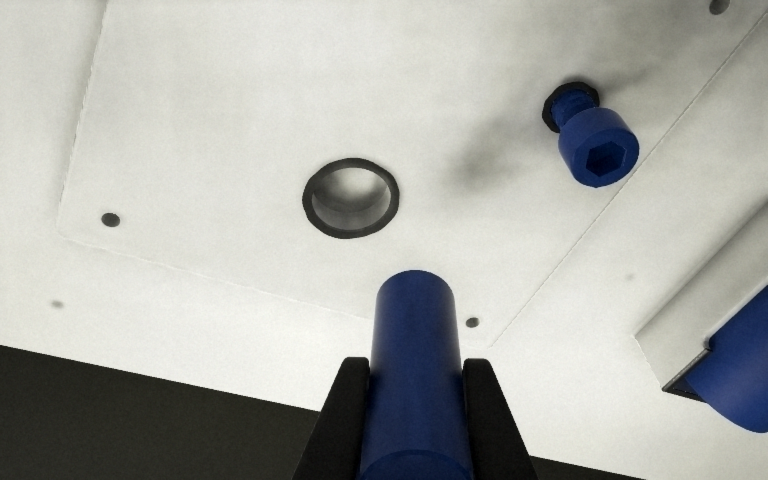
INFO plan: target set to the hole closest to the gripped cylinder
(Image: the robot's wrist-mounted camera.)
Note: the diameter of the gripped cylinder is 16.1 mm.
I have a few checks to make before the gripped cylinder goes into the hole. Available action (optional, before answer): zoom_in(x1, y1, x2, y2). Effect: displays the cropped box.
zoom_in(140, 40, 580, 480)
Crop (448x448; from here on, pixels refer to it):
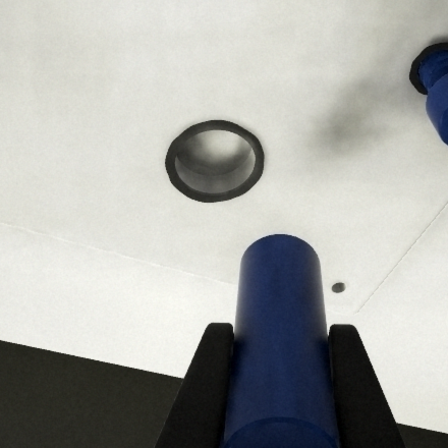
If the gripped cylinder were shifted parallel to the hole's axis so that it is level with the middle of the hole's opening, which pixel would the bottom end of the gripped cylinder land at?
[267, 203]
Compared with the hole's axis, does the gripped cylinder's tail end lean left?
yes
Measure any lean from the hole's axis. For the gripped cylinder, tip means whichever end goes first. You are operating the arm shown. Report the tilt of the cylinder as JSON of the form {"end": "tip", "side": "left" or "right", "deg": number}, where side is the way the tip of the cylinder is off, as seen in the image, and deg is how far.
{"end": "tip", "side": "right", "deg": 6}
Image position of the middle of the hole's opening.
[215, 164]
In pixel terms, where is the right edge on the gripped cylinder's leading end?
[320, 264]
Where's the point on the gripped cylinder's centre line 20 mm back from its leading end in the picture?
[280, 329]
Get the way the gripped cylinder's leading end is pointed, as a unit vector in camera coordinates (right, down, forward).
[0.04, -0.46, 0.89]
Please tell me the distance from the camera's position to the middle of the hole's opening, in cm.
14.5 cm
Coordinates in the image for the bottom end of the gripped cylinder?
[280, 267]
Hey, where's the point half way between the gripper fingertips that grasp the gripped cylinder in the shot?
[271, 332]
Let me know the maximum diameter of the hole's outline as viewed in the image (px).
81
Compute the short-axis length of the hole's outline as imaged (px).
65
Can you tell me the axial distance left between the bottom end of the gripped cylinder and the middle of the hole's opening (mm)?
20.6
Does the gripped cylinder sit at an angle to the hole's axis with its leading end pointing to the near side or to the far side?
far side
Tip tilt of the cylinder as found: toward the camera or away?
As found, the tip is tilted 13° away from the camera.
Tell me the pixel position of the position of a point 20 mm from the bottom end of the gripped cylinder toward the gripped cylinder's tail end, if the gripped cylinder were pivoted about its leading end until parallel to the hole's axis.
[295, 346]
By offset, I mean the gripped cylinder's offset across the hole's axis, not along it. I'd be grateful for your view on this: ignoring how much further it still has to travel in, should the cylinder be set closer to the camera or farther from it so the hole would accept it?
closer
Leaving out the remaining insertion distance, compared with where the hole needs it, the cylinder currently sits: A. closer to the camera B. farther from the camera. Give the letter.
B
